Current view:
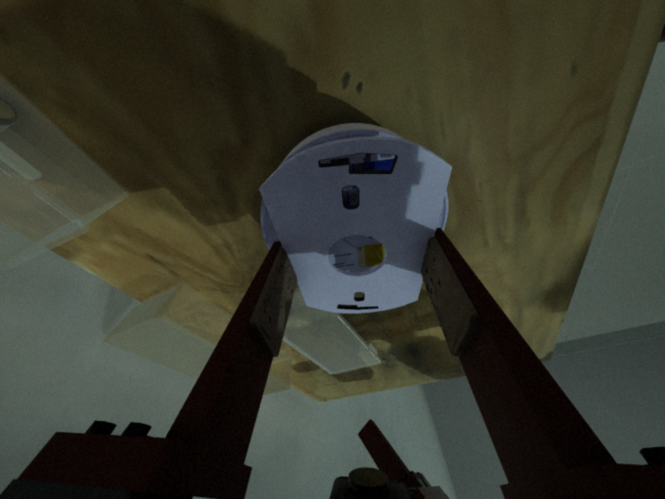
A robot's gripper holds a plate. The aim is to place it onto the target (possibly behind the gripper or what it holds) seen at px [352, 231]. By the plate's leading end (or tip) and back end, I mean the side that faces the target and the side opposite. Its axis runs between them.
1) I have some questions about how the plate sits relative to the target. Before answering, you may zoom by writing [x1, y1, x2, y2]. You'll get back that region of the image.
[120, 0, 530, 410]
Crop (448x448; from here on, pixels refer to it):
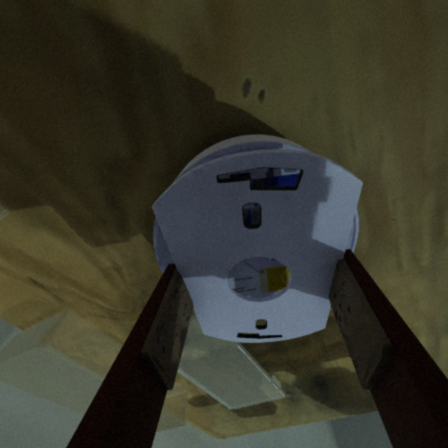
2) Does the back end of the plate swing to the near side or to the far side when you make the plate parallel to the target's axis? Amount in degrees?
5° to the near side
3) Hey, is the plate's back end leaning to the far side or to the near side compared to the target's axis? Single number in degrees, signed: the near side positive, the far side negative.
-5
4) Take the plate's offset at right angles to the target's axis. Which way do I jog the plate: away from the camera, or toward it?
away
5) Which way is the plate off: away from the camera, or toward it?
toward
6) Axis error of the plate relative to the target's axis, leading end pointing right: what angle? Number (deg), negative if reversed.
4
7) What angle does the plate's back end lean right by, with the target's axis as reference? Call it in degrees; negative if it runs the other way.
-4
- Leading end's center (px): (257, 278)
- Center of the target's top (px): (254, 252)
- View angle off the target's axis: 34°
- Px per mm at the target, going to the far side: 1.7
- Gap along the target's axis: 24 mm
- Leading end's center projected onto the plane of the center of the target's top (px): (252, 246)
